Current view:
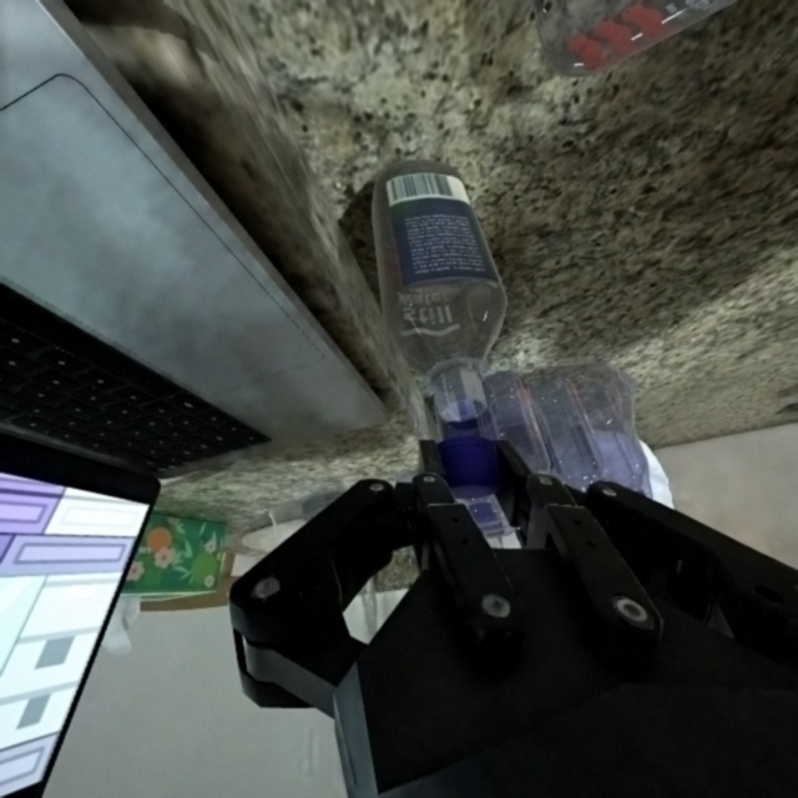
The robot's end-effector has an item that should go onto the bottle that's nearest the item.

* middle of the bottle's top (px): (463, 410)
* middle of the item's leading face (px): (463, 448)
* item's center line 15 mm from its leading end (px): (466, 480)
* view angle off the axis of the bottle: 63 deg
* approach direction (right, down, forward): [-0.11, -0.86, 0.51]
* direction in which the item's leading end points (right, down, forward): [0.00, -0.86, 0.50]
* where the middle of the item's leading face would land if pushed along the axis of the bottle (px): (456, 416)

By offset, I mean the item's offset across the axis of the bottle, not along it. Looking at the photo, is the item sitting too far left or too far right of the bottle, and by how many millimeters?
Too far left, 4 mm

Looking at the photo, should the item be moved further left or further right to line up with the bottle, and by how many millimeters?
Further right, 4 mm

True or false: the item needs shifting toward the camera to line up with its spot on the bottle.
True
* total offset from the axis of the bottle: 6 mm
